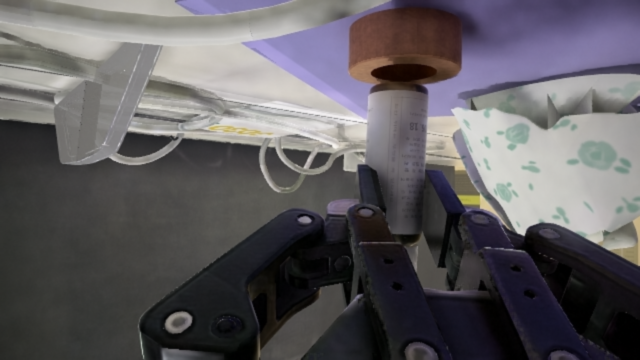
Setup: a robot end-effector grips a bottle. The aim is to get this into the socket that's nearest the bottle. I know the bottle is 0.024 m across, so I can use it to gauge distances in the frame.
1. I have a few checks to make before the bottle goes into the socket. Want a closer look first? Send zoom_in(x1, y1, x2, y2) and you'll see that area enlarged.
zoom_in(290, 0, 530, 240)
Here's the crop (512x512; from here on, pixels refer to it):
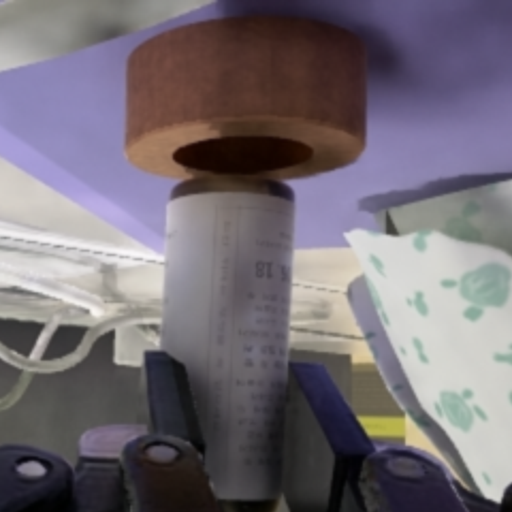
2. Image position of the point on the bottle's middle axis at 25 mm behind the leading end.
[225, 318]
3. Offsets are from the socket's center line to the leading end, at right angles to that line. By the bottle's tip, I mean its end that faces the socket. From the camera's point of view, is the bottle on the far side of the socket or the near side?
The far side
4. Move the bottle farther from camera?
No
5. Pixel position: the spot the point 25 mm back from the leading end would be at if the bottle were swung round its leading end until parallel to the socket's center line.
[229, 318]
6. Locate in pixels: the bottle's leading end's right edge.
[295, 187]
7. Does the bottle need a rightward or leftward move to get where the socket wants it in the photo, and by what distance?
Rightward, 2 mm
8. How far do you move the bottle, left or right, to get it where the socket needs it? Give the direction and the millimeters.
2 mm right
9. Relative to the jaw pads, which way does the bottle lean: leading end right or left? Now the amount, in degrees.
0°
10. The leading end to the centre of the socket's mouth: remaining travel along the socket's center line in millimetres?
4 mm
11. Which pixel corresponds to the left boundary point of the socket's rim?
[171, 157]
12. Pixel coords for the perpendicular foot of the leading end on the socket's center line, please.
[241, 178]
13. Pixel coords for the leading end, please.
[232, 187]
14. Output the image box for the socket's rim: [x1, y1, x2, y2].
[171, 135, 313, 172]
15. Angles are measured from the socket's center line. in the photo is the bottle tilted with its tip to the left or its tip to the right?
right
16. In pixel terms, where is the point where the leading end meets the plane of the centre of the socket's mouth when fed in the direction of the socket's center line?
[232, 165]
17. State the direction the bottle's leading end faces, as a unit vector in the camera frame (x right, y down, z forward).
[0.05, -1.00, 0.01]
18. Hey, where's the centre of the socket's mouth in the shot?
[241, 155]
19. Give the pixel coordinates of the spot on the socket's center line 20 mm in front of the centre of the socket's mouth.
[239, 265]
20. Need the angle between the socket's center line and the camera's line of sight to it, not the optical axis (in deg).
75°
